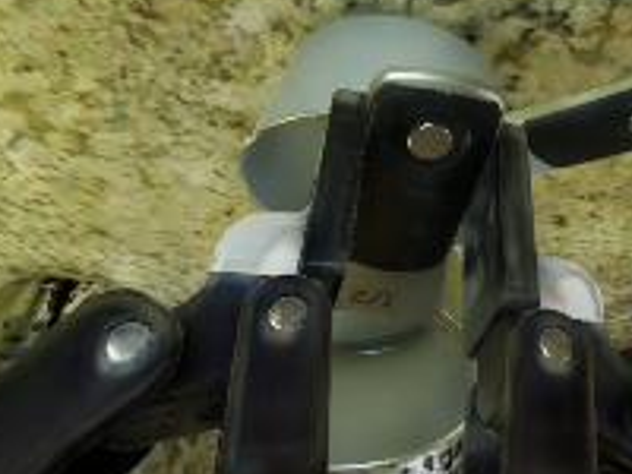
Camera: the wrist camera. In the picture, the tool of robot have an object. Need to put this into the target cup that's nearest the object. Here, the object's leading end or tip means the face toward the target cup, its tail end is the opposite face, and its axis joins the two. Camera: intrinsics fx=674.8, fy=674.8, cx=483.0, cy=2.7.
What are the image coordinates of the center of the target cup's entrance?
(371, 194)
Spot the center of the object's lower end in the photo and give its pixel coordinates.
(352, 281)
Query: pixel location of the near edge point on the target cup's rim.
(388, 119)
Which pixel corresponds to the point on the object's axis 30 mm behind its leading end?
(342, 382)
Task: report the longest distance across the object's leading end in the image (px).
228 px
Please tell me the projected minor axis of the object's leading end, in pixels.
147 px
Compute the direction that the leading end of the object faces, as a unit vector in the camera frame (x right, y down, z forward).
[-0.08, -0.51, 0.86]
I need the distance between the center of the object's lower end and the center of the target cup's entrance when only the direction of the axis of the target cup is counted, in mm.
28.1 mm
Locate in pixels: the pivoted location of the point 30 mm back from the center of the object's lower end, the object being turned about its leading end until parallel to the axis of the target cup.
(327, 393)
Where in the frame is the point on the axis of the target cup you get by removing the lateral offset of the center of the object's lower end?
(352, 279)
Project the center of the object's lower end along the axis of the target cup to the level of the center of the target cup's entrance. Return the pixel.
(371, 195)
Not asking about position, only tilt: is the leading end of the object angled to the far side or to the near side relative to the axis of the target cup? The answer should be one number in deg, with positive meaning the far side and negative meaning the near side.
15
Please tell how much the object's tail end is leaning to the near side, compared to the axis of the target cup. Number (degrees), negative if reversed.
15
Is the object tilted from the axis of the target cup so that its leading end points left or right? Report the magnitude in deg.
left, 6°
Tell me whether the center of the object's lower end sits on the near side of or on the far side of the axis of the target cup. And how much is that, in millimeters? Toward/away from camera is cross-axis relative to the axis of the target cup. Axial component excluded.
far side, 0.8 mm
